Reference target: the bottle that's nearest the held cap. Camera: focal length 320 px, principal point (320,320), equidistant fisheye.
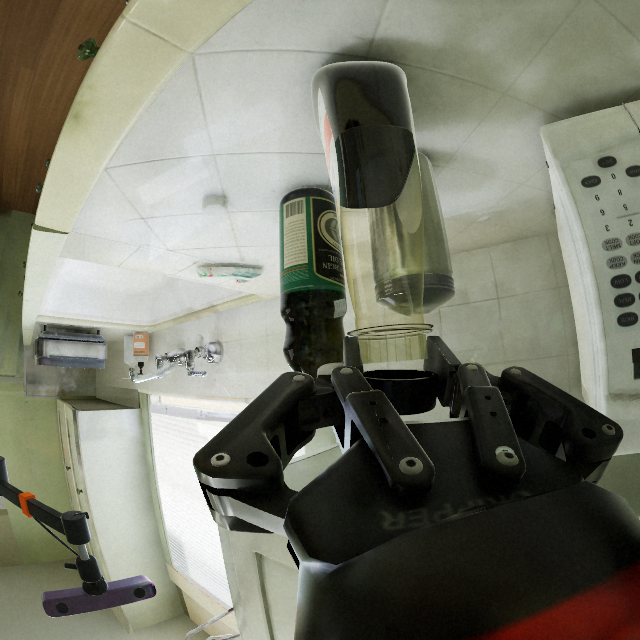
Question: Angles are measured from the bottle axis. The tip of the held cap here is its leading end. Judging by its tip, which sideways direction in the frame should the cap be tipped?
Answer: Left
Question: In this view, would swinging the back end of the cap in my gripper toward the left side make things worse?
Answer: Yes
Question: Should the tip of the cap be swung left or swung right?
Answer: It should be swung left.
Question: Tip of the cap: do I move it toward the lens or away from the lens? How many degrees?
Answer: Away from the lens, 6°
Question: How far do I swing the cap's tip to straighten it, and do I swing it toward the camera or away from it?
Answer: 6°, away from the camera
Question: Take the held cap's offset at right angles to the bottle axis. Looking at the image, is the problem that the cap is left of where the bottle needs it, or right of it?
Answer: It's right of it.
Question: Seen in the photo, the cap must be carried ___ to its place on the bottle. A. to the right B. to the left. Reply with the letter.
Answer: B
